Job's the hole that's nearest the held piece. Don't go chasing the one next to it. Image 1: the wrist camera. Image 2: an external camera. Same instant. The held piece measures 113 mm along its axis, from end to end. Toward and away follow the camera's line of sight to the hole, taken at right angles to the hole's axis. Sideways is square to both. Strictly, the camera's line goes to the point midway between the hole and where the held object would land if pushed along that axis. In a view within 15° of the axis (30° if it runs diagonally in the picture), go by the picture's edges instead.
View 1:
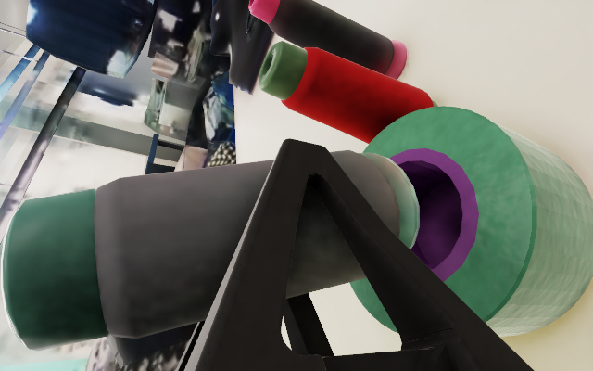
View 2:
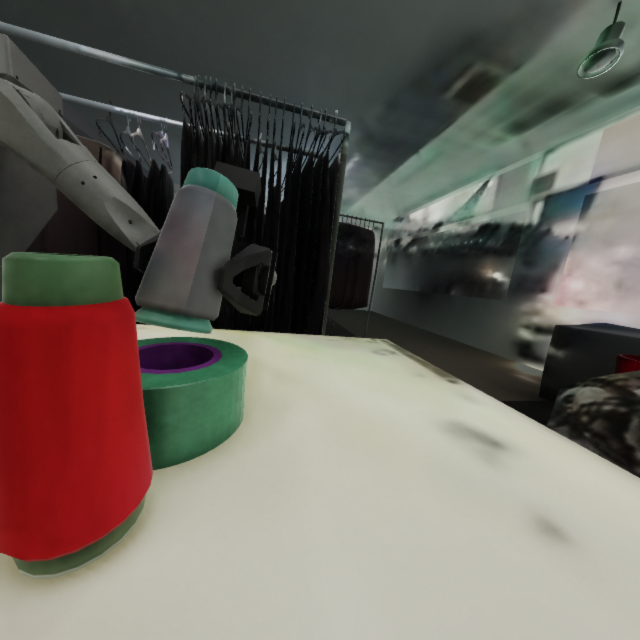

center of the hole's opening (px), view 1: [405, 215]
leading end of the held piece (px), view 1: [370, 208]
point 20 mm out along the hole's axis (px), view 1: [372, 208]
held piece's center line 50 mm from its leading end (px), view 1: [263, 224]
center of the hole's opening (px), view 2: [173, 355]
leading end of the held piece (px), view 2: [174, 327]
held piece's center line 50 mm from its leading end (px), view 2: [191, 260]
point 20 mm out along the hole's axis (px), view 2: [174, 328]
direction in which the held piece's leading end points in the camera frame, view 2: [-0.20, 0.98, -0.09]
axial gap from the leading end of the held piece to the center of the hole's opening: 21 mm
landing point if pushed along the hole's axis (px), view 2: [174, 355]
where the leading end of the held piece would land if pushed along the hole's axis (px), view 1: [405, 215]
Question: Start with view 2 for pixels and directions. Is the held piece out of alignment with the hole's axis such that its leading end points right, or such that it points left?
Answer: left
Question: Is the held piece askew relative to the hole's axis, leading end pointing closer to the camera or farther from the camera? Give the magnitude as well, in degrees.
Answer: closer, 10 degrees
